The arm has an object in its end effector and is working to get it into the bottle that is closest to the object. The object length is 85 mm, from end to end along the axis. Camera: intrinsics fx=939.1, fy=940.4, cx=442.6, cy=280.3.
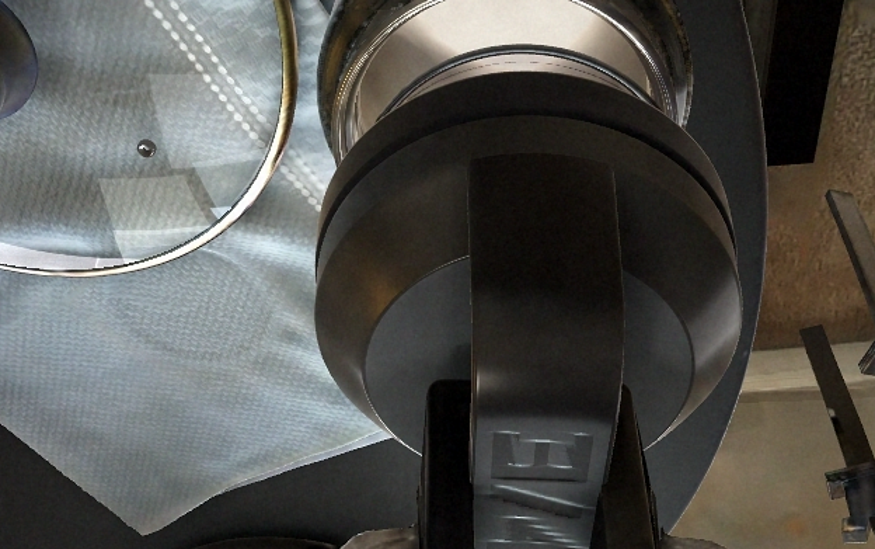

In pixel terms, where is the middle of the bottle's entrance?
(503, 147)
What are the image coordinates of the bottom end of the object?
(518, 186)
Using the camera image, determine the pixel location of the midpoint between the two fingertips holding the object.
(526, 418)
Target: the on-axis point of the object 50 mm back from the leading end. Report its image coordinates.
(525, 356)
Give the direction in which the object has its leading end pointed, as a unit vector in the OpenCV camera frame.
[0.04, -0.66, 0.75]
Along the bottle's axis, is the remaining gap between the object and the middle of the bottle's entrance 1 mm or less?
no
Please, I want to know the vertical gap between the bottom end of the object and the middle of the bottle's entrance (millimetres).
6.2 mm
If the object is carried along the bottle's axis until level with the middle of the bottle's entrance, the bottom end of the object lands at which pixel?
(517, 170)
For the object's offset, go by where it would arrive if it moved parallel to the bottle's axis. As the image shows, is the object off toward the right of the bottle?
Yes
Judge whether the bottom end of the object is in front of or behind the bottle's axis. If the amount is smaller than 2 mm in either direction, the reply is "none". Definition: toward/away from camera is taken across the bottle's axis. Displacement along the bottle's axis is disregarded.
behind
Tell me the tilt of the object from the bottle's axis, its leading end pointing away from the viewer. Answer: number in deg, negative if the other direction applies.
-1
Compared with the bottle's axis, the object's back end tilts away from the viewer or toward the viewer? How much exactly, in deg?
away, 1 deg
